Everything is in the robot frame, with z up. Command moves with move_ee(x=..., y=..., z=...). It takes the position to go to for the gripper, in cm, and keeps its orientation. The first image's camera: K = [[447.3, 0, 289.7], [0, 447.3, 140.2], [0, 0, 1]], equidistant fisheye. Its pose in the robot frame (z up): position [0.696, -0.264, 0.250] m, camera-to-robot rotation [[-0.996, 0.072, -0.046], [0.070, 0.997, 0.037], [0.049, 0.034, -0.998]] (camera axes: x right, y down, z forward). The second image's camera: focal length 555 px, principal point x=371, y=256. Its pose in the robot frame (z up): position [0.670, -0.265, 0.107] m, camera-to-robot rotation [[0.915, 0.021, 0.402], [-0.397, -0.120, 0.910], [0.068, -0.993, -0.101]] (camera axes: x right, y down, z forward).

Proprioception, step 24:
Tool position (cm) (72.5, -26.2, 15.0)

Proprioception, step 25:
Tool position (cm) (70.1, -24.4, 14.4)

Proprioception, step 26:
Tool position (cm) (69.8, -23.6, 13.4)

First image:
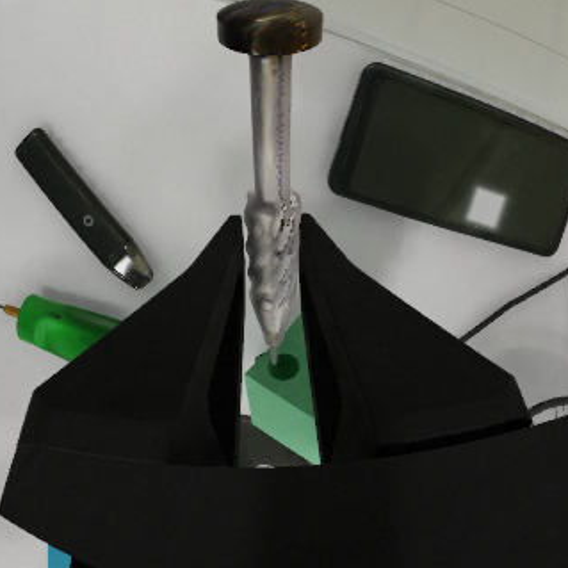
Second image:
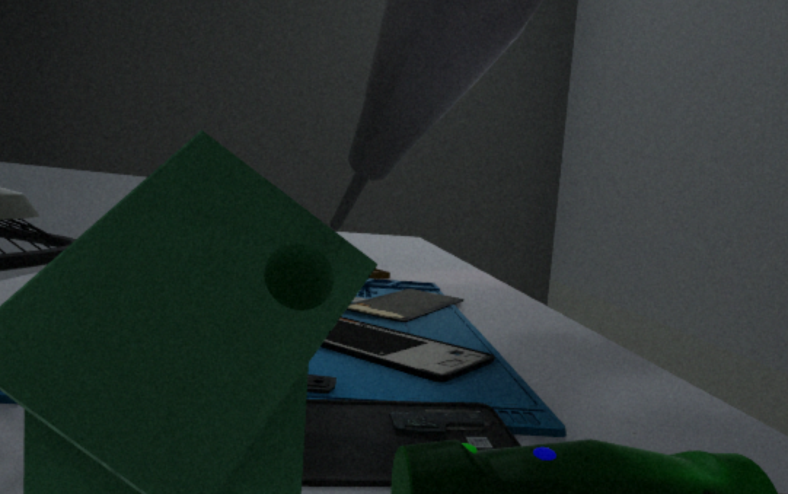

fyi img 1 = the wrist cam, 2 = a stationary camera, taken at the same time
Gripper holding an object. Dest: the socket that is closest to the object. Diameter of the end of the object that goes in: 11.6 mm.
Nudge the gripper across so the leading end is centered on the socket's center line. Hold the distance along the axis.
move_ee(x=69.4, y=-23.8, z=13.0)
